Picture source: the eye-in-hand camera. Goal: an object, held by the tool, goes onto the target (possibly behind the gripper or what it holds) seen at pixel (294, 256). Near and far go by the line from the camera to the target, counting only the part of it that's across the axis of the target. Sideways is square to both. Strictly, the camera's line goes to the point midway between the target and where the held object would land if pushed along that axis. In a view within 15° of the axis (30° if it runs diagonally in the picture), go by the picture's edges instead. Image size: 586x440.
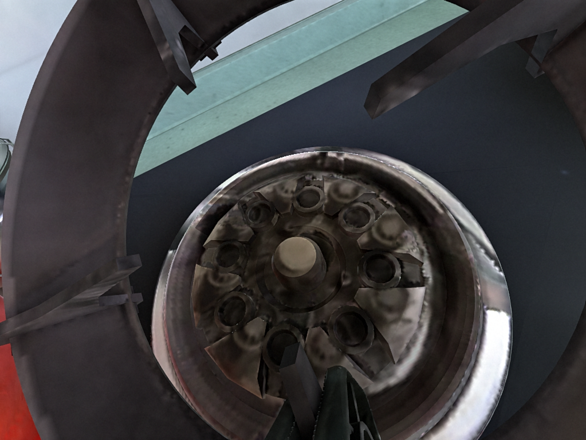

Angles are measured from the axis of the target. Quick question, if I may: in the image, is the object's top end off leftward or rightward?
It is off 20° leftward.

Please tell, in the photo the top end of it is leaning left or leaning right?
left

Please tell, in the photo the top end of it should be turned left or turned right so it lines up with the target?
right

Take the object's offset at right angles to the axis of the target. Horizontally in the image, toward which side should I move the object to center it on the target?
The left.

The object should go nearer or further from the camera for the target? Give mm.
Nearer, 1.3 mm.

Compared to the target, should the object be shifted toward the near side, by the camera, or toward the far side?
Toward the near side, 1.3 mm.

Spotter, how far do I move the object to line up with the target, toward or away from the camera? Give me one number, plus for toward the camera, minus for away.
+1.3 mm

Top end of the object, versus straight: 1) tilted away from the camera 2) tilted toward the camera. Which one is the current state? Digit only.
2

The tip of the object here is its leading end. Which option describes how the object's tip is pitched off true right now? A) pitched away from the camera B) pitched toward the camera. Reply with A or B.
A

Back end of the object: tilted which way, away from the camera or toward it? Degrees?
Toward the camera, 18°
